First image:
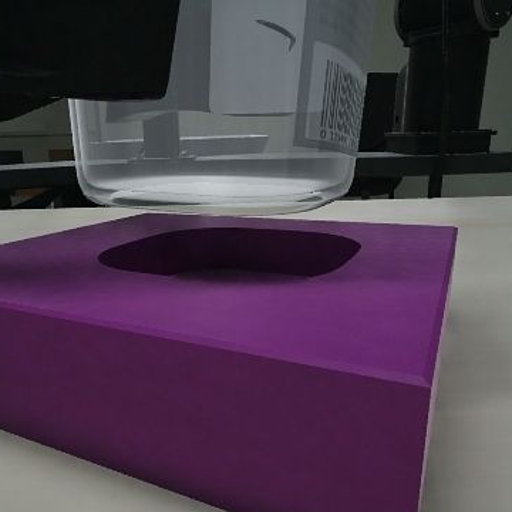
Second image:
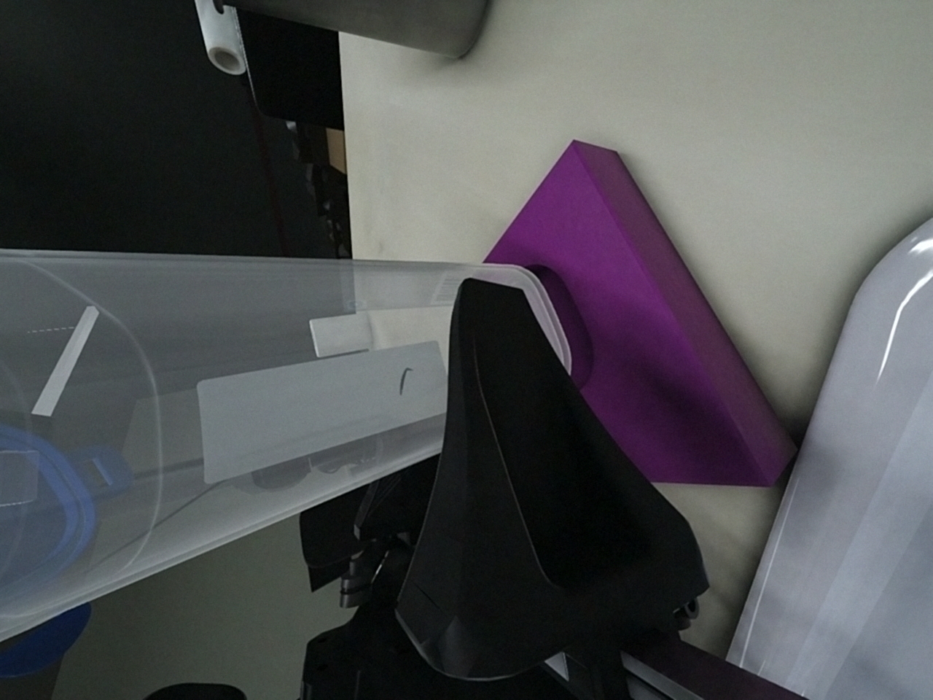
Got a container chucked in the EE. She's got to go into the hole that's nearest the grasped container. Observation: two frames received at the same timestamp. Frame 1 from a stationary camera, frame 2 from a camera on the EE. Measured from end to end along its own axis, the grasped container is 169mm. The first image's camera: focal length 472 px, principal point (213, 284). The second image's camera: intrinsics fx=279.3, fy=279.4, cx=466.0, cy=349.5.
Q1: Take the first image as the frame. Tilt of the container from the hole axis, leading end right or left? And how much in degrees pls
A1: left, 1.8 deg
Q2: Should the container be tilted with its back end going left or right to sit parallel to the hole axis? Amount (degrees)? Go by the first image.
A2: left, 1.8 deg
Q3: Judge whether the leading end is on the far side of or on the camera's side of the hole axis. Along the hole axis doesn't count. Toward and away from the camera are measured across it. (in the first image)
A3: camera's side
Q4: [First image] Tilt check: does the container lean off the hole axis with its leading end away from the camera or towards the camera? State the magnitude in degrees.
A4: away, 0.7 deg
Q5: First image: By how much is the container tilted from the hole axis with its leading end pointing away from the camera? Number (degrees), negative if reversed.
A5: 0.7
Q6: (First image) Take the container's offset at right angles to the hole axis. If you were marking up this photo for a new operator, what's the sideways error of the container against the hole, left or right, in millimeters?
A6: Left, 3.1 mm
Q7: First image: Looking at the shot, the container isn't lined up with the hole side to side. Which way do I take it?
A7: Right
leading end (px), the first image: (219, 198)
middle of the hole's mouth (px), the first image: (232, 247)
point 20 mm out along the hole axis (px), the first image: (231, 170)
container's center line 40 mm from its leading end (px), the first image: (221, 21)
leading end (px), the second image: (514, 343)
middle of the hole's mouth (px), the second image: (529, 338)
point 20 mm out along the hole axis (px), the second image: (497, 346)
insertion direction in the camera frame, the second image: [0.85, -0.19, 0.50]
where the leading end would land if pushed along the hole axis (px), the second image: (535, 338)
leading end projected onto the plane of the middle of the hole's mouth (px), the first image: (220, 250)
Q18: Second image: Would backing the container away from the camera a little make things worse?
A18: No
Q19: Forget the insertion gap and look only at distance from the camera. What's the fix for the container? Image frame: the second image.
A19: Move it away from the camera.
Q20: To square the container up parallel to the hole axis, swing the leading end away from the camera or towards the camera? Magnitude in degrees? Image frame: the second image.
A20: away, 0.6 deg
